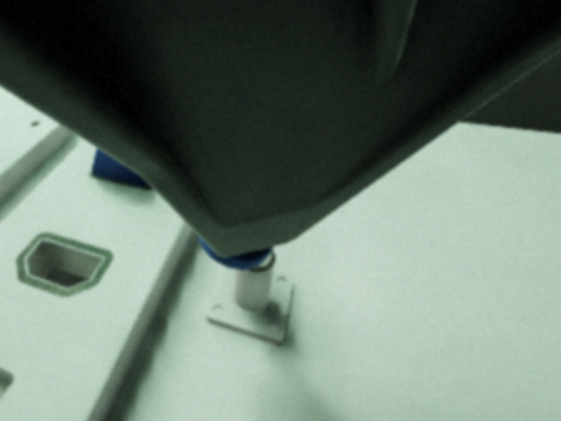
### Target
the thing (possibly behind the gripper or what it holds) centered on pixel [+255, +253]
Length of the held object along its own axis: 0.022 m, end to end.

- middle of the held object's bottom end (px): (234, 235)
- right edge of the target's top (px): (275, 256)
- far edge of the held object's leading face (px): (237, 206)
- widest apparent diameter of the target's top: 41 px
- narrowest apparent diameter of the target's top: 31 px
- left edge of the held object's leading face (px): (196, 226)
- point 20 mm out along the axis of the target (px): (262, 181)
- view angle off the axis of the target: 40°
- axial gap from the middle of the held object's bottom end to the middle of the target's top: 10.2 mm
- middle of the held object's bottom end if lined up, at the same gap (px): (258, 219)
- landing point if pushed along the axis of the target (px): (232, 269)
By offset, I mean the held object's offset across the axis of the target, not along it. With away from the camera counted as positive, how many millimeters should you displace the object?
4.9 mm
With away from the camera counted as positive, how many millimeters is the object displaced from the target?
-4.9 mm
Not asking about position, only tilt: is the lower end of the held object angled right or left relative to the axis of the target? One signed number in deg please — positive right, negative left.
-12
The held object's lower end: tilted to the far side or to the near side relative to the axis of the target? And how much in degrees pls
6° to the far side
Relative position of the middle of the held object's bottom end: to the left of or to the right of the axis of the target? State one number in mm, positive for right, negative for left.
-4.3
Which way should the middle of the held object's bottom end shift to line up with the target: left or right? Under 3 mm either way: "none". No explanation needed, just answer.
right
